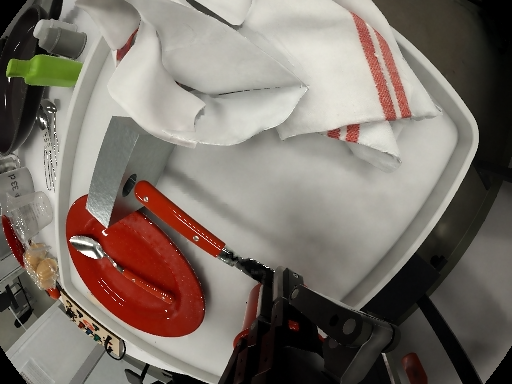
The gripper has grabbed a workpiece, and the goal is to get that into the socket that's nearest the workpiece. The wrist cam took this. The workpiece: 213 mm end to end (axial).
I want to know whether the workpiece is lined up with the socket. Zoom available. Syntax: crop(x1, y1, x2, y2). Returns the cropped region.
crop(90, 140, 200, 250)
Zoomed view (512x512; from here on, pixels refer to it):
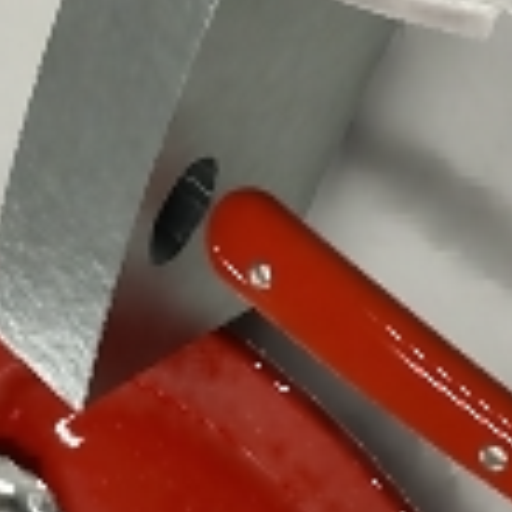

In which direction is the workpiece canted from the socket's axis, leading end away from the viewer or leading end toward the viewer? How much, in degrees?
3° away

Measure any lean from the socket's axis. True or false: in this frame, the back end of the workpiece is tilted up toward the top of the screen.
False

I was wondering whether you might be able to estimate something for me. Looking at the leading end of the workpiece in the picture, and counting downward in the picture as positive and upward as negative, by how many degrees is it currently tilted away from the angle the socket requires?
-3°

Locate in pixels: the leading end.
(215, 210)

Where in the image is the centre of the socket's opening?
(183, 211)

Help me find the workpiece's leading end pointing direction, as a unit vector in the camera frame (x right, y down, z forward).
[-0.82, -0.57, -0.01]

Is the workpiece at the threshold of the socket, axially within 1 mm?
no

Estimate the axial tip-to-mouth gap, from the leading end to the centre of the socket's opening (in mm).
5.3

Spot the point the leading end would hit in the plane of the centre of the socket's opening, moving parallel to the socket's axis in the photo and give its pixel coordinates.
(195, 194)

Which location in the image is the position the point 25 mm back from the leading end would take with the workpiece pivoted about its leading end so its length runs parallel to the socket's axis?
(319, 290)

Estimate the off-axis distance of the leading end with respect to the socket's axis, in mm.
3.8
